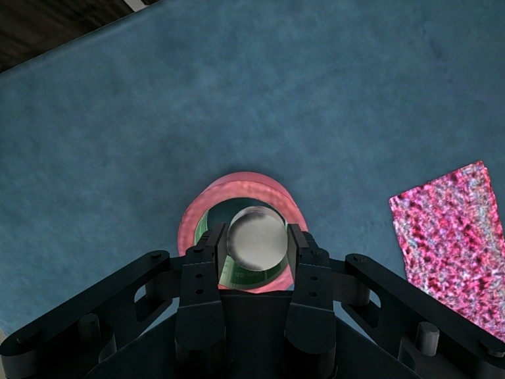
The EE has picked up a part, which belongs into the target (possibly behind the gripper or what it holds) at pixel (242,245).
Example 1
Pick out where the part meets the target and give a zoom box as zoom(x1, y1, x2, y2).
zoom(150, 100, 400, 350)
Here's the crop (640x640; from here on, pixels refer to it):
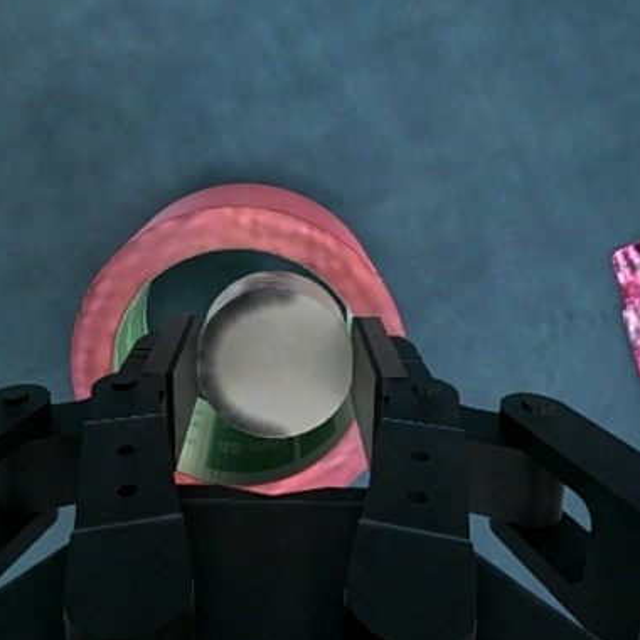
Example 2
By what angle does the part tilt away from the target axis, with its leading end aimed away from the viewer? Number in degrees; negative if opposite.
+0.8
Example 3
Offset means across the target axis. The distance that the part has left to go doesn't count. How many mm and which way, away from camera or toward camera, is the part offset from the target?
13.2 mm toward the camera.
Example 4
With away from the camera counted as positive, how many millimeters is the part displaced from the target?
-13.2 mm
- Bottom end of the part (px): (274, 339)
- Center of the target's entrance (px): (238, 372)
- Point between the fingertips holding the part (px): (274, 359)
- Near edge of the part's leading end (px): (280, 270)
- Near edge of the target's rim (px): (247, 247)
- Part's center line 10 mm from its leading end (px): (274, 353)
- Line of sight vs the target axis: 25.3°
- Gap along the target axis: 4.9 mm
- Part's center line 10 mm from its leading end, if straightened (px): (274, 353)
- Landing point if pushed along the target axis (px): (274, 333)
